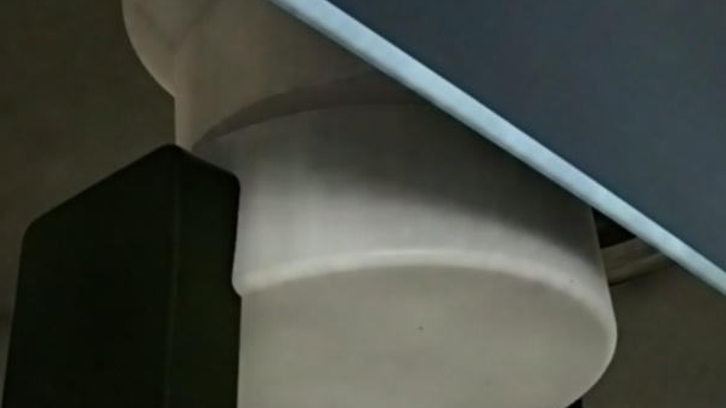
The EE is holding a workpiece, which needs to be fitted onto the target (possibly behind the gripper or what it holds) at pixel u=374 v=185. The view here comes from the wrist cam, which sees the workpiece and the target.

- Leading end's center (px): [359, 244]
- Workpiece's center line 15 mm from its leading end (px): [374, 379]
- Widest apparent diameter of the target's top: 389 px
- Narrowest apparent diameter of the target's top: 189 px
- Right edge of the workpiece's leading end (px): [588, 220]
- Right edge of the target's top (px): [567, 168]
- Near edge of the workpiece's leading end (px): [344, 102]
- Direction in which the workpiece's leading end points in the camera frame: [-0.13, -0.87, 0.48]
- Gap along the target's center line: 8.2 mm
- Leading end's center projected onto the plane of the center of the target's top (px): [353, 174]
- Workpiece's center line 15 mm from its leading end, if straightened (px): [372, 384]
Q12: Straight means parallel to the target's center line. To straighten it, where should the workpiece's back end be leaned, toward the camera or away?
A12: It should be leaned away from the camera.
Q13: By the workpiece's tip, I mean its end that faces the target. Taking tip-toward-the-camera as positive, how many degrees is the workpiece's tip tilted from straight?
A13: -4.3 degrees
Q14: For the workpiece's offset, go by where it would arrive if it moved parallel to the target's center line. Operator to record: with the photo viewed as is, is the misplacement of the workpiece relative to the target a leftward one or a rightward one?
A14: Leftward
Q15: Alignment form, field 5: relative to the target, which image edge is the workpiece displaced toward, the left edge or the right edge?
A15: Left edge
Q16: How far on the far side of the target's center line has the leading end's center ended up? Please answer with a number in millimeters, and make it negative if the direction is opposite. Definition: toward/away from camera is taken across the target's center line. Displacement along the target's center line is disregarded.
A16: -2.8
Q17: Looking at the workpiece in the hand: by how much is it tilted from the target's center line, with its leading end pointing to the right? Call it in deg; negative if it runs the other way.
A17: -1.0
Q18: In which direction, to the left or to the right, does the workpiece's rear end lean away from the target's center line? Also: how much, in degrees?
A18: Right, 1.0 degrees
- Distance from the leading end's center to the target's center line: 3.5 mm
